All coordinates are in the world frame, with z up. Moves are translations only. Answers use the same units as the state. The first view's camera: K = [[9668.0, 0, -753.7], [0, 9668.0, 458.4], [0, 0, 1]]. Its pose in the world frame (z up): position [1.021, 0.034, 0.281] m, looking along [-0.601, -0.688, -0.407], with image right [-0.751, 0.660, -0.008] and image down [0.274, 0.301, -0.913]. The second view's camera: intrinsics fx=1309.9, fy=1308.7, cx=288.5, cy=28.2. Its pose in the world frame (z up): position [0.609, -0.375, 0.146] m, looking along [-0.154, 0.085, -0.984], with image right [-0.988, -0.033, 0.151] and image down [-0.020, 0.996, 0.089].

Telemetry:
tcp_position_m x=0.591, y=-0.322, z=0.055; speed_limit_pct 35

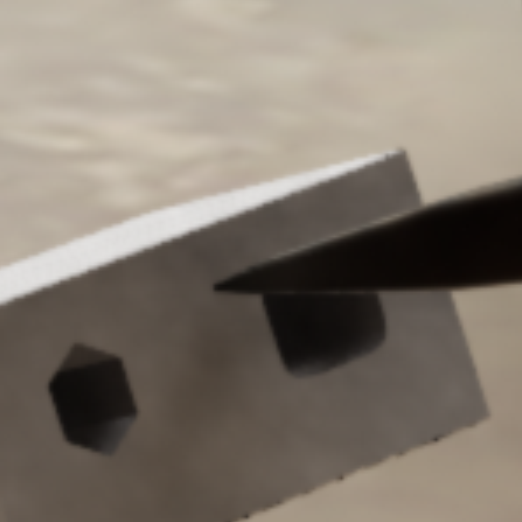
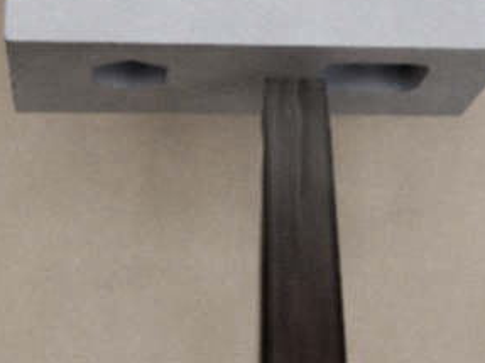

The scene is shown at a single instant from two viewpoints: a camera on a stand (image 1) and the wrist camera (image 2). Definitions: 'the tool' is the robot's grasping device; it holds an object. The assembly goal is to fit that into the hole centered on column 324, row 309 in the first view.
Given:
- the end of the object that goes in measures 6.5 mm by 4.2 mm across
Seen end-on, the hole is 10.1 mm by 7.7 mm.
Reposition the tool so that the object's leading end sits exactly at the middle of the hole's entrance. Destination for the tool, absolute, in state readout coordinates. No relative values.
x=0.583, y=-0.322, z=0.051
